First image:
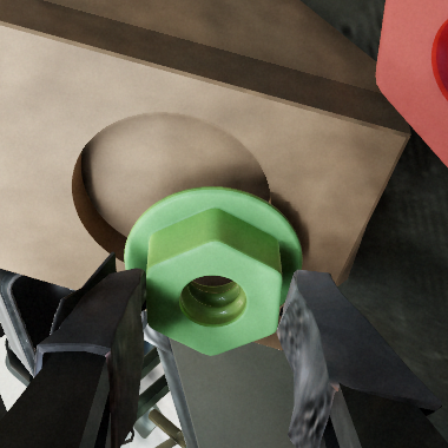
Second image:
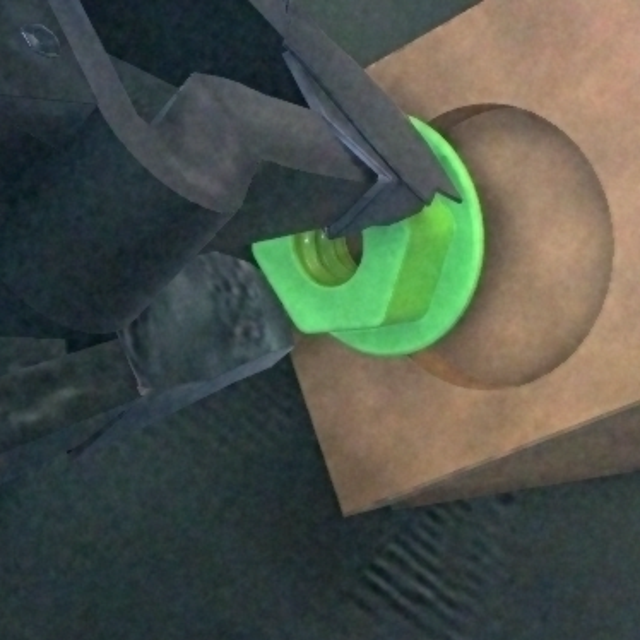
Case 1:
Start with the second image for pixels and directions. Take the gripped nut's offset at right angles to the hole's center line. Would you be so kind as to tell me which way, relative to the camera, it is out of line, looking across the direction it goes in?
Away from the camera
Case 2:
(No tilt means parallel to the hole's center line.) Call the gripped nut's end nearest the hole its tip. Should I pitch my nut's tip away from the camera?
Yes.
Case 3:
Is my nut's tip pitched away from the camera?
No.
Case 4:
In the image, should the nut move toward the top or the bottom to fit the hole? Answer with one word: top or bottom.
bottom
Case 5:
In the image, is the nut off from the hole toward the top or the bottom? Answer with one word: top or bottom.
top
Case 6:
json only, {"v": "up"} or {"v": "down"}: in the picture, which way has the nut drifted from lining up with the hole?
{"v": "up"}
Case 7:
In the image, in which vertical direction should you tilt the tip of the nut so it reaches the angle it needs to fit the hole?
Down
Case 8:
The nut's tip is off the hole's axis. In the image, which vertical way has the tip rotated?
Up
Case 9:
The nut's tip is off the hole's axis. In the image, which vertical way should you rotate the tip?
Down
